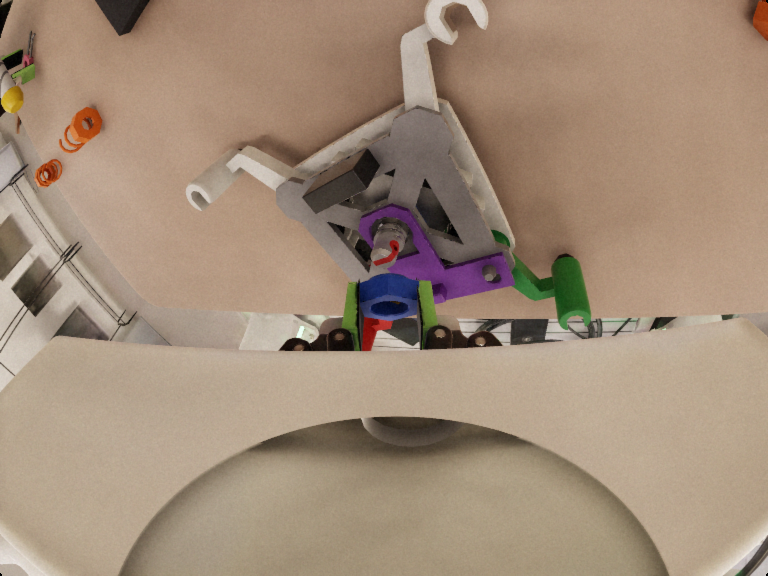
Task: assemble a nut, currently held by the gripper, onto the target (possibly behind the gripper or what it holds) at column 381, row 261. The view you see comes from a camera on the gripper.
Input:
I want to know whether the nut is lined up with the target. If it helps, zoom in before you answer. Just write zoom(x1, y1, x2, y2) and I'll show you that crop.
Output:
zoom(340, 250, 440, 350)
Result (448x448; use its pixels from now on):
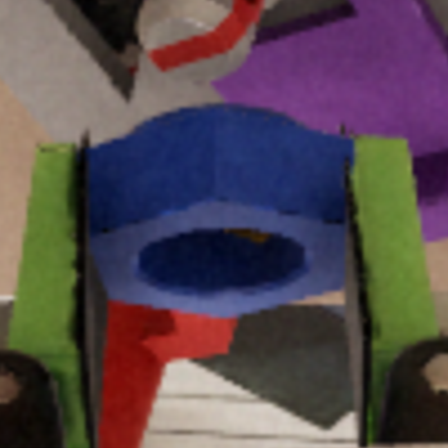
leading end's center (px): [217, 151]
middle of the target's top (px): [187, 51]
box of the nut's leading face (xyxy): [110, 99, 325, 196]
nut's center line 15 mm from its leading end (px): [221, 257]
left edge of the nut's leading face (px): [110, 145]
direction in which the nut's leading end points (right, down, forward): [-0.02, -0.90, 0.44]
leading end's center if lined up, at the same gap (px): [158, 131]
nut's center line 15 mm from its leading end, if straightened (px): [189, 238]
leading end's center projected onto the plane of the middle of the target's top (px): [244, 69]
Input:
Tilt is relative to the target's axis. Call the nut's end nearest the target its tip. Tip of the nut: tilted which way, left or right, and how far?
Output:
18° to the left
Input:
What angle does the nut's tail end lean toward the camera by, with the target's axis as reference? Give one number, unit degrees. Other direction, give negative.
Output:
-12
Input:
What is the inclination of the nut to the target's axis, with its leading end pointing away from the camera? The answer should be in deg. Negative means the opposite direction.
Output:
-12
